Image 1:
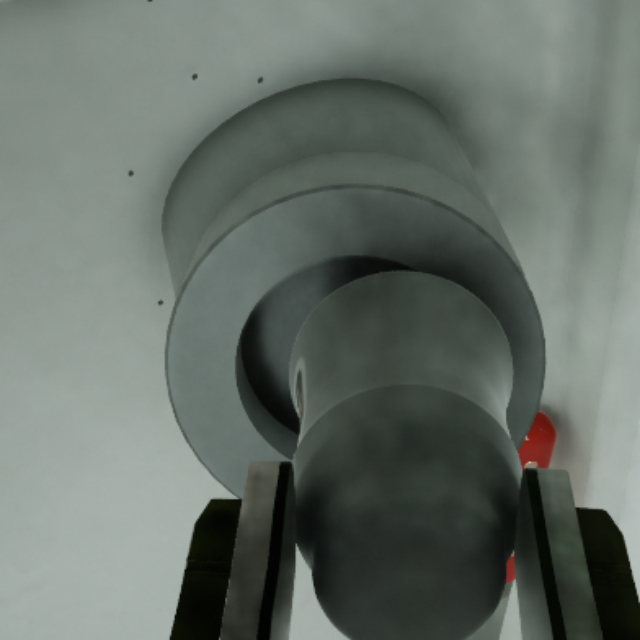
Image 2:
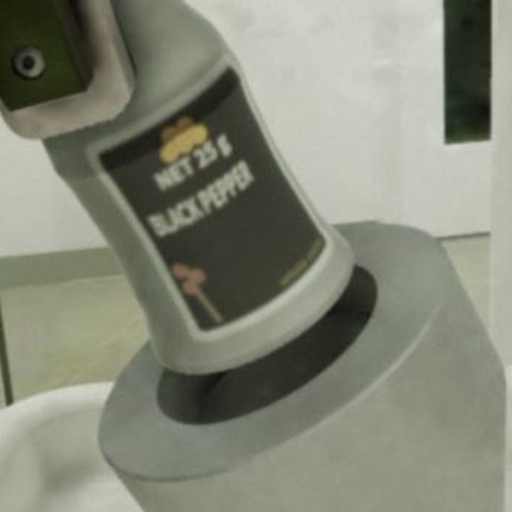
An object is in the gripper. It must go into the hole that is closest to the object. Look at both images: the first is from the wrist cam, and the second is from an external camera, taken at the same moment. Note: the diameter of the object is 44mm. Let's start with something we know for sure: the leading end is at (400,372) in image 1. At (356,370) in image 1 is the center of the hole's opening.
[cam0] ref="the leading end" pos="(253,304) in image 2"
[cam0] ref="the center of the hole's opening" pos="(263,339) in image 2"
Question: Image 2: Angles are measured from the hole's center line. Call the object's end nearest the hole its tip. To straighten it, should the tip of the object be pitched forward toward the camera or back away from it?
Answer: The tip should be pitched forward toward the camera.
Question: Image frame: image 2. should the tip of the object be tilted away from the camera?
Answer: no
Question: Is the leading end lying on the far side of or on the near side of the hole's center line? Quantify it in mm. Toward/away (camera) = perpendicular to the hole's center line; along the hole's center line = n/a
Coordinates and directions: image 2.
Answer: Far side, 8.6 mm
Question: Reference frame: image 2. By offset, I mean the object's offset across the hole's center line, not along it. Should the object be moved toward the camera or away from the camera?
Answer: toward the camera
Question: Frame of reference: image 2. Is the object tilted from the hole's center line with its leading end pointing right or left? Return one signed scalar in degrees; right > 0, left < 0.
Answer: -2
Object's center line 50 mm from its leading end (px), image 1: (406,511)
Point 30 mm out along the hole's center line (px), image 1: (357,438)
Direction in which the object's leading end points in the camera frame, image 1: [-0.01, -0.39, 0.92]
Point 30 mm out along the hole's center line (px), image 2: (185,213)
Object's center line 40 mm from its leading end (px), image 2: (156,133)
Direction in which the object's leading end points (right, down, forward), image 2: [0.46, 0.76, 0.46]
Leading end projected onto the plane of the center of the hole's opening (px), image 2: (262,317)
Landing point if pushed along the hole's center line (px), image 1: (400,365)
